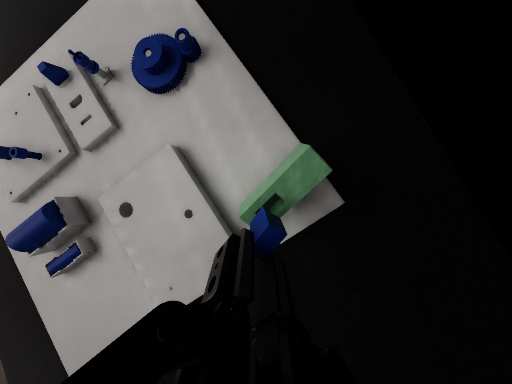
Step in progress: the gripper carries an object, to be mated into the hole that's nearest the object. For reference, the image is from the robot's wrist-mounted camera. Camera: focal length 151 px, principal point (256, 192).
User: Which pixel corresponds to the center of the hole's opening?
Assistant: (271, 208)
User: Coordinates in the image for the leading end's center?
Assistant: (260, 217)
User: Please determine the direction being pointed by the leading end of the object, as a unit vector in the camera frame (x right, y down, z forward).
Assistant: [-0.09, -0.38, 0.92]
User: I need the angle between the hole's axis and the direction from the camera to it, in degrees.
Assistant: 28°
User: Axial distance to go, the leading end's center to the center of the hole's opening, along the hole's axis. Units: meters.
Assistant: 0.010 m
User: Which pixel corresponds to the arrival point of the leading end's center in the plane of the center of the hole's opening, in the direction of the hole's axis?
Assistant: (260, 210)
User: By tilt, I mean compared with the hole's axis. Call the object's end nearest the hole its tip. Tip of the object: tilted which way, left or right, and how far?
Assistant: 4° to the left
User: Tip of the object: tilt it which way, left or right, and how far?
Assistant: 4° to the right
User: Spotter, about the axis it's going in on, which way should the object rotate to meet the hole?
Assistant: Clockwise
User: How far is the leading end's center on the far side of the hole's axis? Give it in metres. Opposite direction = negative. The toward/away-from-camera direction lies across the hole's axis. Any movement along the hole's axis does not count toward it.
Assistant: 0.000
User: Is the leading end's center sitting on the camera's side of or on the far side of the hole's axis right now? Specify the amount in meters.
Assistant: 0.000 m
